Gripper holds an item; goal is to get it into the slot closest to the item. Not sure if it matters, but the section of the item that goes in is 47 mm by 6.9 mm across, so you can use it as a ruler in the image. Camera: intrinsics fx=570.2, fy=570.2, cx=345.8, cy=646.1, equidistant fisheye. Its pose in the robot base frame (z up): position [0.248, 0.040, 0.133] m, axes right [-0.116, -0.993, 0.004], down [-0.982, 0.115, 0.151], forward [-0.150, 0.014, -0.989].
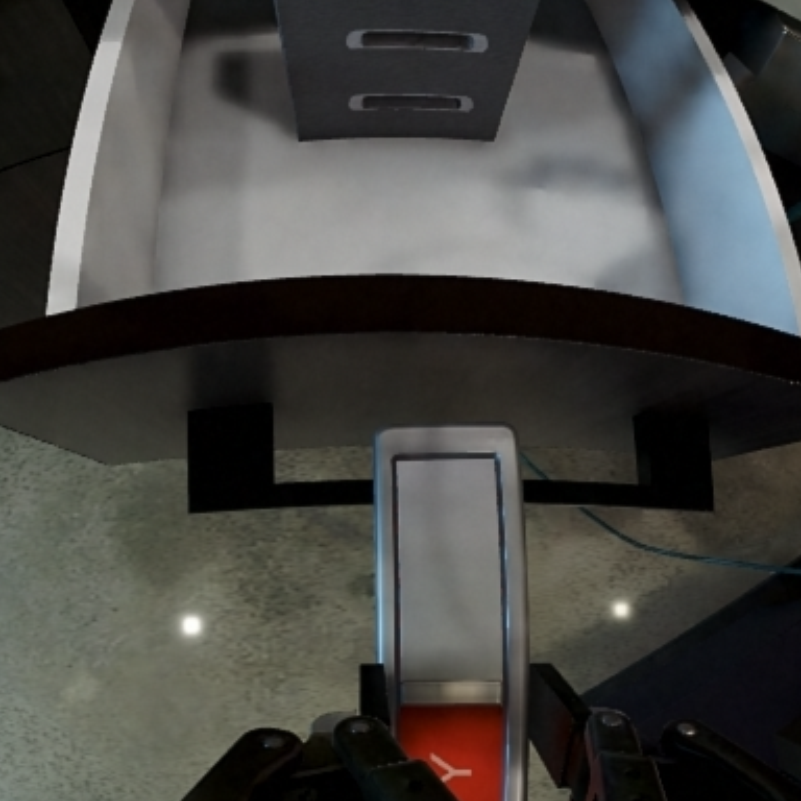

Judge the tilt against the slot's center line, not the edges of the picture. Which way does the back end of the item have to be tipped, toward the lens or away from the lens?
Away from the lens
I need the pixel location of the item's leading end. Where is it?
(444, 423)
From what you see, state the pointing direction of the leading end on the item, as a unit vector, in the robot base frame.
[0.98, -0.11, -0.17]
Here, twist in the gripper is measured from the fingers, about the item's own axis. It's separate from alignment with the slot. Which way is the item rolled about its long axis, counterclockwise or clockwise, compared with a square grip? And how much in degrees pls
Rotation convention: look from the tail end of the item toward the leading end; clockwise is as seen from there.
counterclockwise, 9 degrees
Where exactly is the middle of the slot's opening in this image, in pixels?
(417, 39)
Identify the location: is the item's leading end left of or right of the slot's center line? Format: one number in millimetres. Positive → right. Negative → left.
-7.4
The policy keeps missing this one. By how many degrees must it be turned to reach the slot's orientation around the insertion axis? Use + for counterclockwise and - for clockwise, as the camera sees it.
-7°
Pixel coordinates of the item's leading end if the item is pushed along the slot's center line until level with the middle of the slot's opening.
(400, 38)
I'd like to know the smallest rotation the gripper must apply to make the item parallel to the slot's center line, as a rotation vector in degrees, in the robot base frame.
[-1, -10, 2]
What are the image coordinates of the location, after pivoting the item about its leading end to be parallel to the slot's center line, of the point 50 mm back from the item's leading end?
(451, 577)
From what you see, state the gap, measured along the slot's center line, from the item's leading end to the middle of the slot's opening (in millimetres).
190.6 mm
